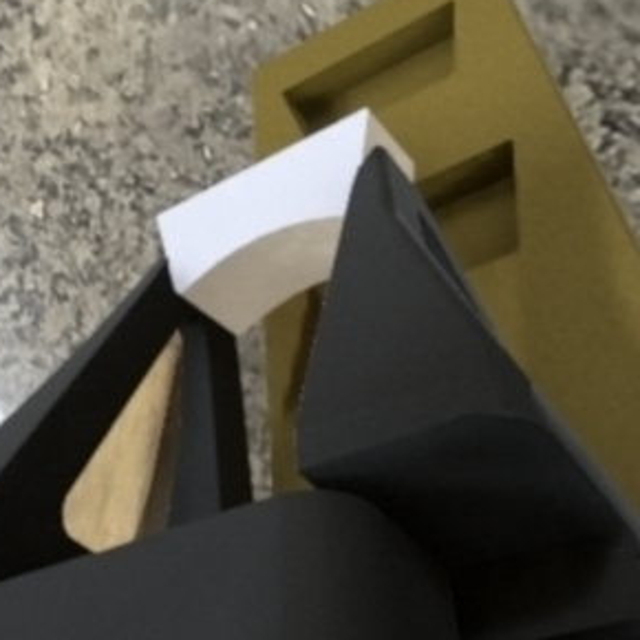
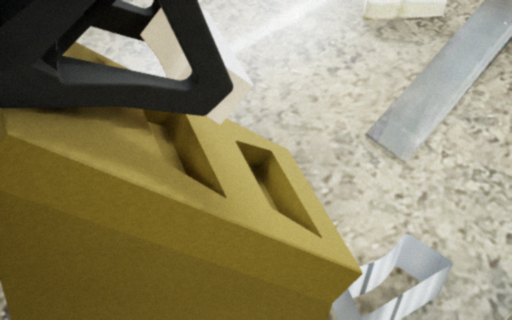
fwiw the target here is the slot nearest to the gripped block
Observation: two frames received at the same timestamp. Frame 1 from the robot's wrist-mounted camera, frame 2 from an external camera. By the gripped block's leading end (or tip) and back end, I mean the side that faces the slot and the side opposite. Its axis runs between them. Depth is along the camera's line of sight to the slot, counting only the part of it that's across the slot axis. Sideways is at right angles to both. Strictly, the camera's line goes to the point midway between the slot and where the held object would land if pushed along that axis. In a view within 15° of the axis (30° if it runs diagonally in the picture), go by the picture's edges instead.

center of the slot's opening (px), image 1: (409, 237)
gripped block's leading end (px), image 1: (312, 255)
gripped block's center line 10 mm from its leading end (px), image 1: (283, 229)
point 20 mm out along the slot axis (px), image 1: (360, 183)
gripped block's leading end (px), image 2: (176, 73)
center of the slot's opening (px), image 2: (176, 137)
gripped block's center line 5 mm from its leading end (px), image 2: (184, 62)
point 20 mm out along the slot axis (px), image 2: (212, 95)
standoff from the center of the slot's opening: 15.4 mm
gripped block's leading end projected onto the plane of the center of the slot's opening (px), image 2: (149, 105)
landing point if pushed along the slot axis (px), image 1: (352, 293)
